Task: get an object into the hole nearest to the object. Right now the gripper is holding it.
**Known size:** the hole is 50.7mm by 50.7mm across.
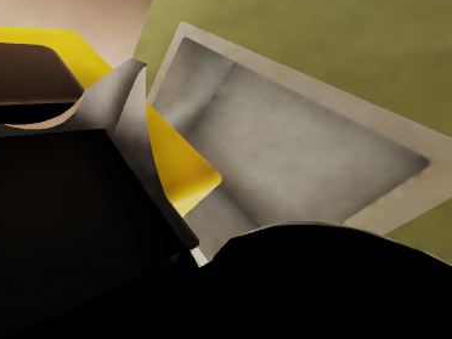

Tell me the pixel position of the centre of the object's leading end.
(91, 152)

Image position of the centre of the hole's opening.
(205, 154)

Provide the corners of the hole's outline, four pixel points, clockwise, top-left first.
(183, 35), (435, 161), (231, 295), (130, 151)

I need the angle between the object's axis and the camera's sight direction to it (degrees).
59.0

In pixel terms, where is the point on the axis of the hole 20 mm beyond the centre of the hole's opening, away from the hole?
(148, 162)

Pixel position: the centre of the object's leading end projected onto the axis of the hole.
(108, 168)

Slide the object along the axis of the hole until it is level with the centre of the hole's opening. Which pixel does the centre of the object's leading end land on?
(181, 142)

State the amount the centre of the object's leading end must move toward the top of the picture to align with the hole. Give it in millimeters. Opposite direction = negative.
-4.4

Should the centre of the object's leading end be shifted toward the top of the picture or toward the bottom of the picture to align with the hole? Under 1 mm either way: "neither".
Down

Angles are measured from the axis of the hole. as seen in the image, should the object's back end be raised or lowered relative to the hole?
it should be raised.

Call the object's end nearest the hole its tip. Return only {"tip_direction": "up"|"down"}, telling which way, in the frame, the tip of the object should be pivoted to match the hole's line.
{"tip_direction": "down"}

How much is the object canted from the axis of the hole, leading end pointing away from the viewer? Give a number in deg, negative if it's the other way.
5.0

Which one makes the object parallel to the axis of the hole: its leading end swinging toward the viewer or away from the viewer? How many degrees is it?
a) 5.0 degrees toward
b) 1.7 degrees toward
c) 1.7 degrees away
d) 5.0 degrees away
a

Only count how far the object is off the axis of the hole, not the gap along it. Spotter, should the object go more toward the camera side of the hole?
Yes

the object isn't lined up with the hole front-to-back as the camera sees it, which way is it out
back, away from the camera

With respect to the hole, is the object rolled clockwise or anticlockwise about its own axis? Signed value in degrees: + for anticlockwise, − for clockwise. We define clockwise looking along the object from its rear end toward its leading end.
-5.1

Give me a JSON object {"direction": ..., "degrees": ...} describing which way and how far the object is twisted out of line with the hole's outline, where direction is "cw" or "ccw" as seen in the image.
{"direction": "cw", "degrees": 5.1}

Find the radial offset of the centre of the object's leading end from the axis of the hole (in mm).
8.5
